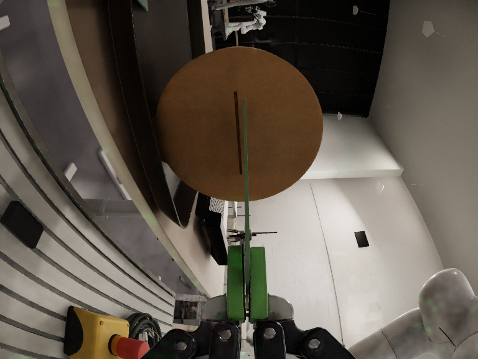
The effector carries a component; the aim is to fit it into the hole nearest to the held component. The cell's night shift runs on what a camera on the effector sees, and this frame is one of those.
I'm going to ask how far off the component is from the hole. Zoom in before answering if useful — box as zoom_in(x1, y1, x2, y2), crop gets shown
zoom_in(140, 50, 430, 340)
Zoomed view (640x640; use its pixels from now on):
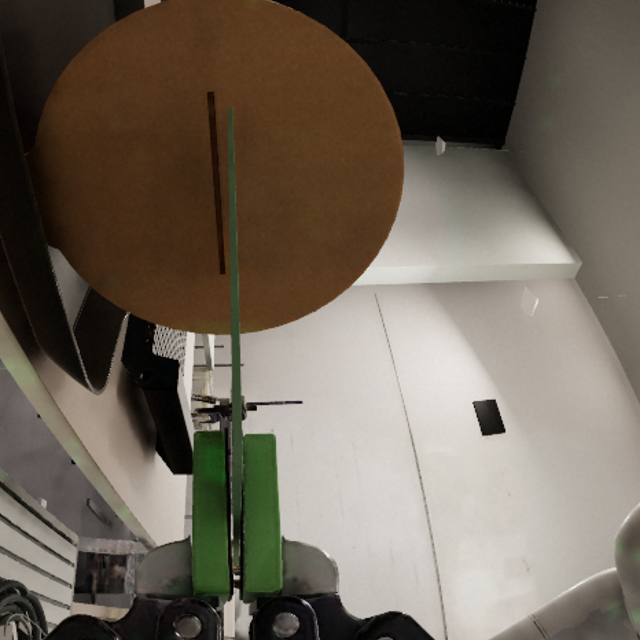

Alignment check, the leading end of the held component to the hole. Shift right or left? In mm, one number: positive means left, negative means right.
5.8

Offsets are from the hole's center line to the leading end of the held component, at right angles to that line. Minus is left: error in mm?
5.8 mm

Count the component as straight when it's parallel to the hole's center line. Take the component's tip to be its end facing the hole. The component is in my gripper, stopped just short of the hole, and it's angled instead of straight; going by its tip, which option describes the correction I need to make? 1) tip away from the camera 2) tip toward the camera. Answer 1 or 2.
1

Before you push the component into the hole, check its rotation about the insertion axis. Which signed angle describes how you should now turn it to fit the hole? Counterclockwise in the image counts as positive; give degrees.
+2°

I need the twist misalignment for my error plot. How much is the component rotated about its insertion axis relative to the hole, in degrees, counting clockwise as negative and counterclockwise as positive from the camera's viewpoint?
-2°
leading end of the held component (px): (231, 203)
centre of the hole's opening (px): (217, 190)
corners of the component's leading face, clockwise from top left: (227, 107), (232, 107), (234, 277), (230, 277)
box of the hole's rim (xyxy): [206, 91, 225, 274]
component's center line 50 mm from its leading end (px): (233, 301)
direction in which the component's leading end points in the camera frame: [0.01, -0.72, 0.70]
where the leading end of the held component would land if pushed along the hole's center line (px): (231, 190)
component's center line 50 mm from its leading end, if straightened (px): (230, 278)
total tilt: 10°
